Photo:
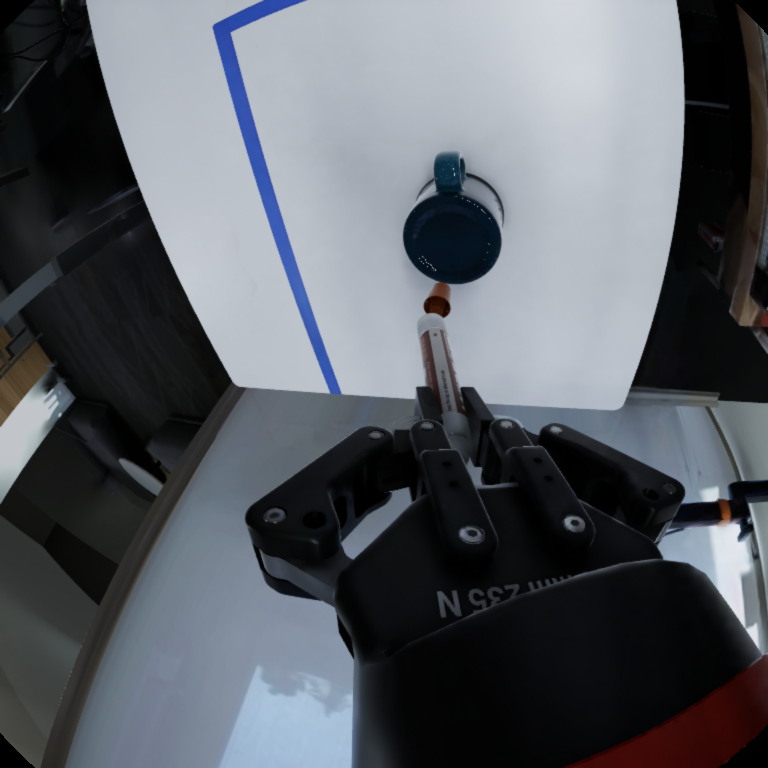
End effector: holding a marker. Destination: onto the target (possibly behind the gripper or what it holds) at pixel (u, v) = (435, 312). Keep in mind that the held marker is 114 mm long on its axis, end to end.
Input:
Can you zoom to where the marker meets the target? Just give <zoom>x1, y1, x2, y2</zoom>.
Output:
<zoom>390, 260, 490, 360</zoom>
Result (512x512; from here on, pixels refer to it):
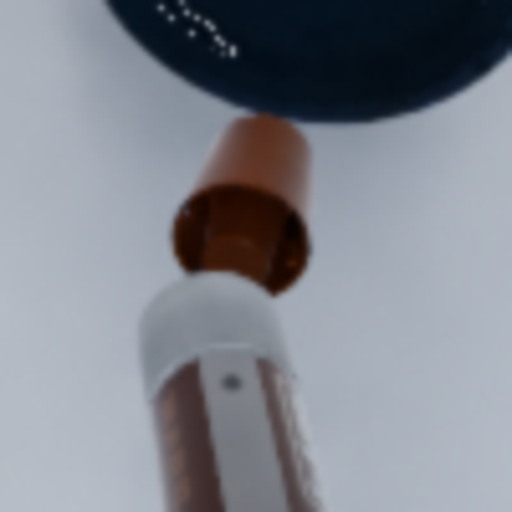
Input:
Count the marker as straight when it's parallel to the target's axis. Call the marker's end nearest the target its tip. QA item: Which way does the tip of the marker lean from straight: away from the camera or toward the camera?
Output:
The tip leans 6° away from the camera.
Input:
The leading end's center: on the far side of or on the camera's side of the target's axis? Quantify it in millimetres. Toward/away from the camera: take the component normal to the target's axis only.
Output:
Camera's side, 3 mm
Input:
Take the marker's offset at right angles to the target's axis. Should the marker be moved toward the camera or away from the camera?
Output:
away from the camera
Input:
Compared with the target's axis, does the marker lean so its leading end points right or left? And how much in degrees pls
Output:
Left, 15°
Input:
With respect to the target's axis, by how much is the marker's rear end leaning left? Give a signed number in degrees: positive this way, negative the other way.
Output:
-15
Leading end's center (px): (210,334)
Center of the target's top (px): (234,266)
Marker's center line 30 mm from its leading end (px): (240,486)
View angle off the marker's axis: 34°
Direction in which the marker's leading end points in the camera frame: [0.00, -0.67, 0.74]
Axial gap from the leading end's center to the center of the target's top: 20 mm
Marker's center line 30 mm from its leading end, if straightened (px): (165,492)
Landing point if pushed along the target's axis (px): (235,246)
